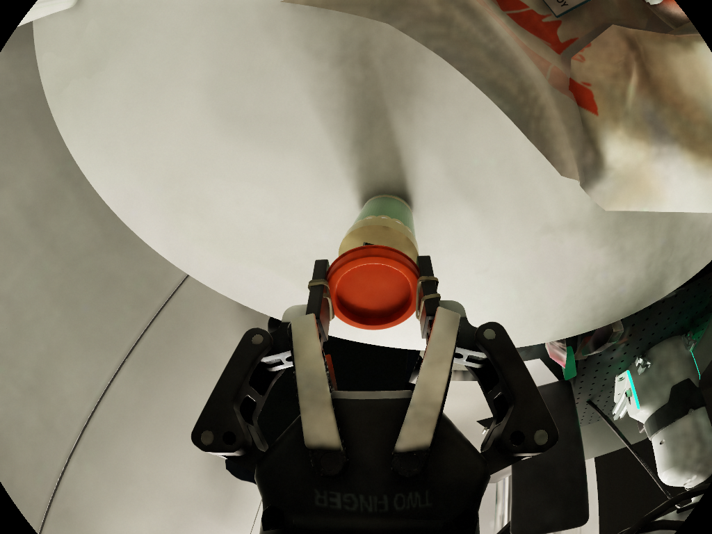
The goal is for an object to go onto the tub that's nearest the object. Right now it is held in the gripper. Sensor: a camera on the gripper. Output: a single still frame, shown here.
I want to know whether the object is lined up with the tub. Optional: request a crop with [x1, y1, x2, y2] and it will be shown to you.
[280, 190, 440, 350]
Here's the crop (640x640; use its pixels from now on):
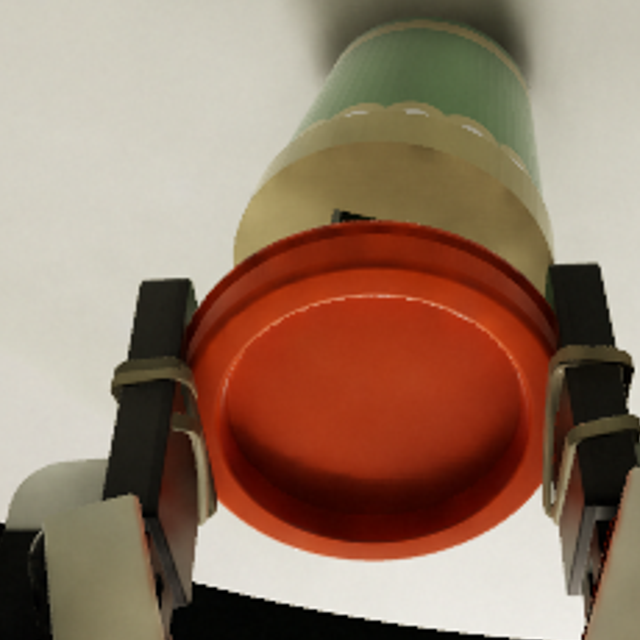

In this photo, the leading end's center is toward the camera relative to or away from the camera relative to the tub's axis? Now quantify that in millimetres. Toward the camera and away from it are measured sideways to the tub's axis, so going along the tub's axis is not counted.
Away, 3 mm

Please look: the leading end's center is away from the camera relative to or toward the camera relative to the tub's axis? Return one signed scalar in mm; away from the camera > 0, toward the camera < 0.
3

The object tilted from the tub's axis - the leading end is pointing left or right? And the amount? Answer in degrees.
Left, 8°

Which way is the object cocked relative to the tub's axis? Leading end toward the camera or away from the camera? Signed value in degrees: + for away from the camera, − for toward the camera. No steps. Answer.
7

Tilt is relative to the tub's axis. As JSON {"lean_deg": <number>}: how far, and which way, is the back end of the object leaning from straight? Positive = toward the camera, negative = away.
{"lean_deg": 7}

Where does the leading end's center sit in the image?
(373, 392)

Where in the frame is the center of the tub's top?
(392, 281)

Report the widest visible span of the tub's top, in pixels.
324 px

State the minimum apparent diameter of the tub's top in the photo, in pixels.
253 px

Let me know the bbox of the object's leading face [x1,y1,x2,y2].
[176, 220, 570, 533]

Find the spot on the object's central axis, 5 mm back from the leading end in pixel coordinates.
(373, 416)

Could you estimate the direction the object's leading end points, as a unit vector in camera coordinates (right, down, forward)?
[0.04, -0.55, 0.83]

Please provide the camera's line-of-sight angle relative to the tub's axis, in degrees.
39°

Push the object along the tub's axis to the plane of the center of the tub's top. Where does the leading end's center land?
(393, 298)
